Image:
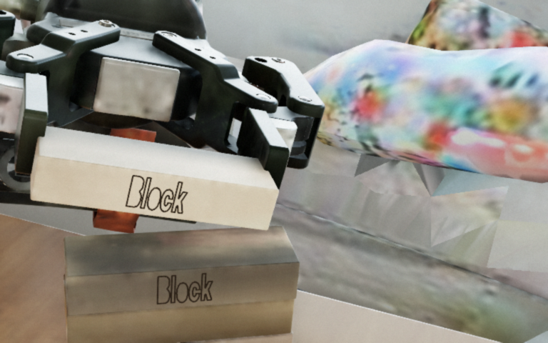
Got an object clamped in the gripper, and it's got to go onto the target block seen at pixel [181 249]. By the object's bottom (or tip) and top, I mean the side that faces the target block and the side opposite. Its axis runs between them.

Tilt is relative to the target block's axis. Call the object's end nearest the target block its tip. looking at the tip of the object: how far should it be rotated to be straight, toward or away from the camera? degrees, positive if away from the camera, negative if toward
+4°
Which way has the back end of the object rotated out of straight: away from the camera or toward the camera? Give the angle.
Away from the camera, 4°
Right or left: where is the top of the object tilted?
right
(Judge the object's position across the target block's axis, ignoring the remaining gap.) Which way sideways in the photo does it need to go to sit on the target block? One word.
right
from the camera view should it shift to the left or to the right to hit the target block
to the right
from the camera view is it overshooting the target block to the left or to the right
to the left
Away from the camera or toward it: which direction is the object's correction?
Toward the camera.
